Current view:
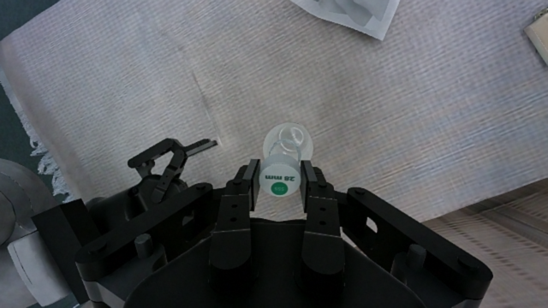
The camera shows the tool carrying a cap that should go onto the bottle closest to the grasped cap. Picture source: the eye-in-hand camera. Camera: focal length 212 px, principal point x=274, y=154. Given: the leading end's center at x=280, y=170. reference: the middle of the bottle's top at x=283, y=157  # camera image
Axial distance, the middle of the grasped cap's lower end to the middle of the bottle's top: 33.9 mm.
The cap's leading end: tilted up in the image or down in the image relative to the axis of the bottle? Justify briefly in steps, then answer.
Leading end at x=280, y=170
10 mm back along its center line: x=279, y=178
If it were straight, that would be at x=278, y=173
The difference has a component of 5.3 px down in the image
At about 1.36 px/mm, that's 5.3 / 1.36 = 3.9 mm
Its tail end leans asin(3.9 / 10) = 23° that way, so its leading end points up in the image
Answer: Up

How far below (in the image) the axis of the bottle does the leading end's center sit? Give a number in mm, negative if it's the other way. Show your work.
Leading end at x=280, y=170, bottle at x=283, y=157
Gap along the axis ≈ 33.9 mm
Pushed straight on, it lands at x=283, y=163
Its miss has a component of 5.2 px down in the image
Scale that way ≈ 1.07 px/mm
Offset = 5.2 / 1.07 = 4.9 mm
Answer: 4.9

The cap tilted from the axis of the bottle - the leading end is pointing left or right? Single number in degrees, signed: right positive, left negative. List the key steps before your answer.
Leading end at x=280, y=170
10 mm back along its center line: x=279, y=178
If it were straight, that would be at x=278, y=173
The difference has a component of 0.9 px right
At about 1.38 px/mm, that's 0.9 / 1.38 = 0.7 mm
Its tail end leans asin(0.7 / 10) = 4° that way, so its leading end points left
Answer: -4

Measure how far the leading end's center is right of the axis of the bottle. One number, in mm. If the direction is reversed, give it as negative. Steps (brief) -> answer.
Leading end at x=280, y=170, bottle at x=283, y=157
Gap along the axis ≈ 33.9 mm
Pushed straight on, it lands at x=283, y=163
Its miss has a component of 0.2 px left
Scale that way ≈ 1.08 px/mm
Offset = 0.2 / 1.08 = 0.2 mm
Answer: -0.2

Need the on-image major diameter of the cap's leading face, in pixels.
40 px

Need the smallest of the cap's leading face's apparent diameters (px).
33 px

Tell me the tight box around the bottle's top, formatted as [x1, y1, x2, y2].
[269, 143, 298, 171]

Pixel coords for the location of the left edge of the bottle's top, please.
x=269, y=157

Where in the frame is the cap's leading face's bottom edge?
x=280, y=186

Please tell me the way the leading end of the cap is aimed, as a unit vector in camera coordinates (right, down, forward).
[0.04, -0.51, 0.86]

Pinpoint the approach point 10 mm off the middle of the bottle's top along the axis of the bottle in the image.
x=282, y=159

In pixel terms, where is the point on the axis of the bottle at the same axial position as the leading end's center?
x=280, y=164

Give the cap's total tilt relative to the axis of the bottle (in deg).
23°
